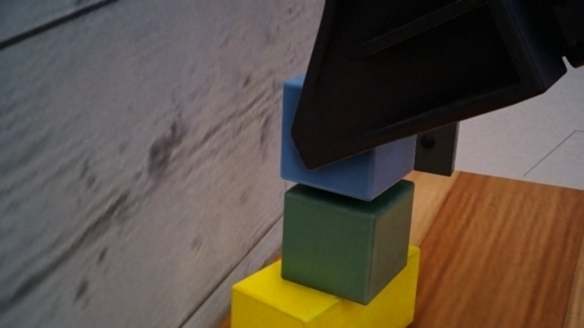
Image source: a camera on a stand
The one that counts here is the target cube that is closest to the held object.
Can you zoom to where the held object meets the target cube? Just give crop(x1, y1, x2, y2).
crop(220, 68, 480, 328)
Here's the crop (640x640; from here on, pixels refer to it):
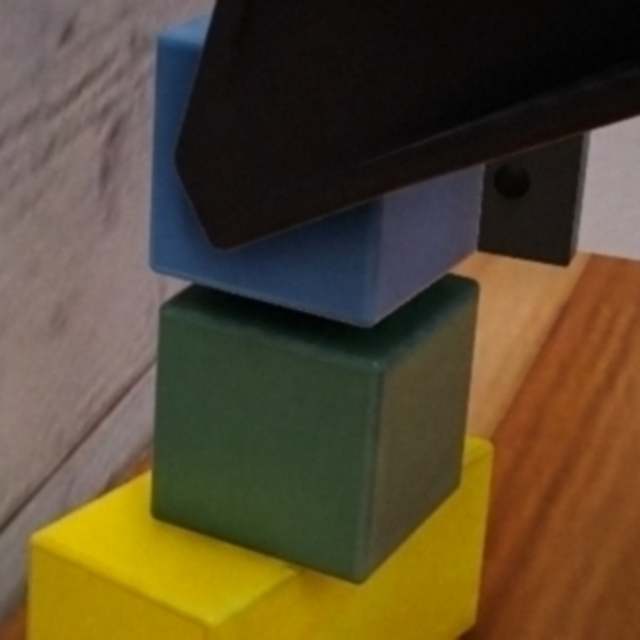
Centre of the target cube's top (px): (322, 289)
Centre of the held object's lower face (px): (314, 264)
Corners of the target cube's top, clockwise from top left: (153, 302), (271, 222), (485, 277), (381, 366)
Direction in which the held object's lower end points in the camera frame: [-0.04, 0.93, 0.36]
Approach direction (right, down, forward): [-0.04, 0.92, 0.39]
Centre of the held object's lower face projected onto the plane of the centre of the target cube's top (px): (312, 293)
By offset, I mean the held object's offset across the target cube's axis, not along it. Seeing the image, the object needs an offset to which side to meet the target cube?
The right
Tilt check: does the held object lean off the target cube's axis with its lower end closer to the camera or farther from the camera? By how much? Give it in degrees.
Closer, 2°
